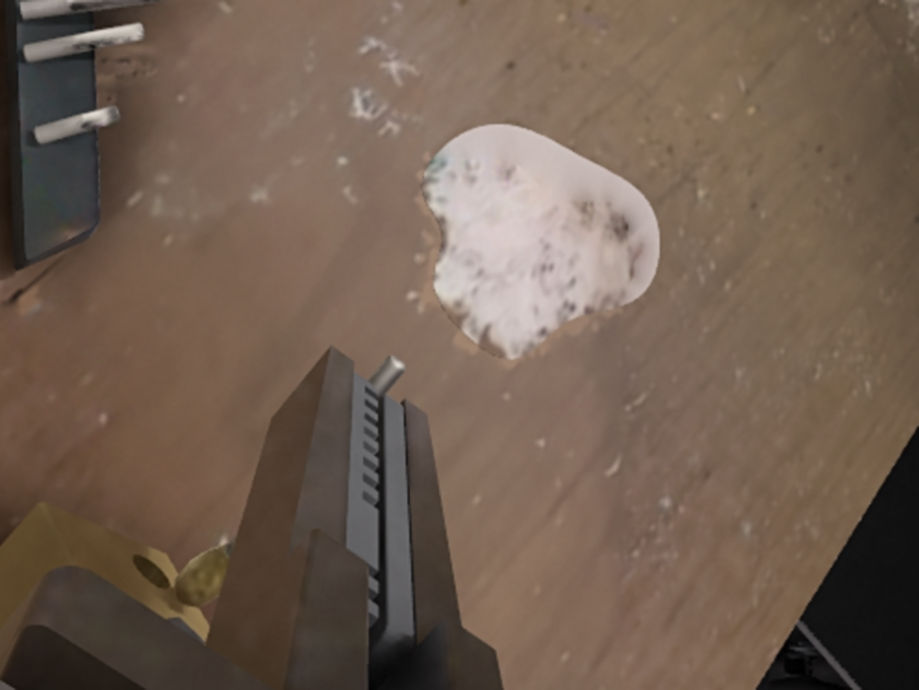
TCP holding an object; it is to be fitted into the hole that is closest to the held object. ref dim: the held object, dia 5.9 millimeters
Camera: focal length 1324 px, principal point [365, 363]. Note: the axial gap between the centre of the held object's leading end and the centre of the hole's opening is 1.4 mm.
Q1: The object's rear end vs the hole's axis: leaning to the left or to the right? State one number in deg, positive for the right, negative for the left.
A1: -2
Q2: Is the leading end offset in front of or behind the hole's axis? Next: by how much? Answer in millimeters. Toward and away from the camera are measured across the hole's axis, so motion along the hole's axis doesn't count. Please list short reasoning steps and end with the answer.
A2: Leading end at [184, 600], hole at [151, 572]
Gap along the axis ≈ 1.4 mm
Pushed straight in, it lands at [177, 608]
Its miss has a component of 9.3 px toward the viewer
Scale that way ≈ 2.58 px/mm
Offset = 9.3 / 2.58 = 3.6 mm
So: 3.6 mm in front
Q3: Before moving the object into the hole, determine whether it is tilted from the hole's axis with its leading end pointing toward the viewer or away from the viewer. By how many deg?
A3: 14° away
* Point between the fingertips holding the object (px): [349, 419]
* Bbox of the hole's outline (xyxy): [132, 554, 170, 589]
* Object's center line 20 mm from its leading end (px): [271, 498]
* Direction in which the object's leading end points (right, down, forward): [-0.60, 0.71, 0.35]
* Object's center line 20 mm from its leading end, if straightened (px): [283, 491]
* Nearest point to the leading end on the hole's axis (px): [158, 564]
